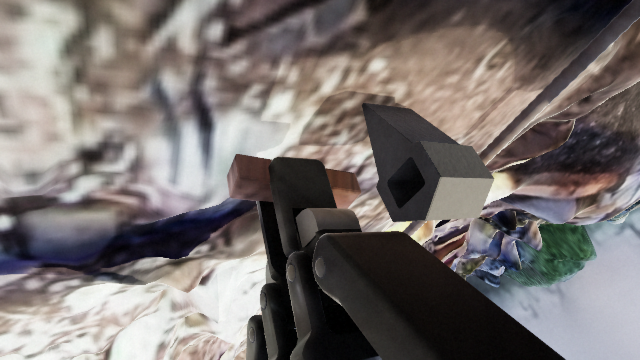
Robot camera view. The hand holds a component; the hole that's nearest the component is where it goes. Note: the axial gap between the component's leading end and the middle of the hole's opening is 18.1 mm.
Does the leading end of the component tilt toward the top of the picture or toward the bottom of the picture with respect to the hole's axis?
down

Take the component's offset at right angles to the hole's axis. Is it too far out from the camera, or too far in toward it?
Too far out from the camera, 13.0 mm.

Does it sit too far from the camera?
Yes.

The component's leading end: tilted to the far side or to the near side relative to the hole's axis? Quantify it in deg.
near side, 4°

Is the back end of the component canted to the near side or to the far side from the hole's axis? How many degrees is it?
far side, 4°

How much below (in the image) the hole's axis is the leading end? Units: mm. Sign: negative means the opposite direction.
4.2

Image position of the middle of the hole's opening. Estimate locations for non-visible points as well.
[405, 183]

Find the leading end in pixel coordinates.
[352, 192]

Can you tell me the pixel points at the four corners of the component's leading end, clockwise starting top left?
[358, 173], [364, 193], [346, 211], [341, 192]

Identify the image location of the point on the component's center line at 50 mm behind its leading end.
[237, 179]

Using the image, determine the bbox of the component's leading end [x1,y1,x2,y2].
[341, 173, 364, 211]

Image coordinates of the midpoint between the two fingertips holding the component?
[288, 176]

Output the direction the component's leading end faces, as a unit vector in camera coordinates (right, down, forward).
[0.87, 0.11, 0.47]

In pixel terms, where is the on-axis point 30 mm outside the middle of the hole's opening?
[348, 182]

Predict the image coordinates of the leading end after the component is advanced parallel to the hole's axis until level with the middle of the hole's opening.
[384, 192]
